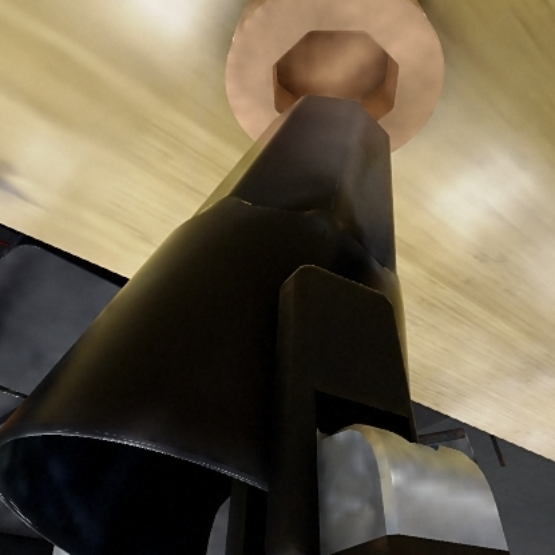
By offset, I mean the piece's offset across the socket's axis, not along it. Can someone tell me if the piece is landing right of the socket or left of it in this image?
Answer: It's landing left of it.

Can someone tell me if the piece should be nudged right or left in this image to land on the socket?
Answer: It should be nudged right.

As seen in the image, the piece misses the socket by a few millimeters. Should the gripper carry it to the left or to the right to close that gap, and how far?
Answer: To the right, 5.0 mm

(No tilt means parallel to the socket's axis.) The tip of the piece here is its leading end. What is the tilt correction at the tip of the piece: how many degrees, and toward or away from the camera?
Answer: 8° toward the camera

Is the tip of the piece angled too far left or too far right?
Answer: Too far right

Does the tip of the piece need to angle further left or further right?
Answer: Further left

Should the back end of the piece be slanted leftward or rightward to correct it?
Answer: It should be slanted rightward.

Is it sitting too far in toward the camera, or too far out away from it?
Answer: Too far out away from it

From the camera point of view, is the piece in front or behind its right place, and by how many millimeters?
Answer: Behind, 15.0 mm
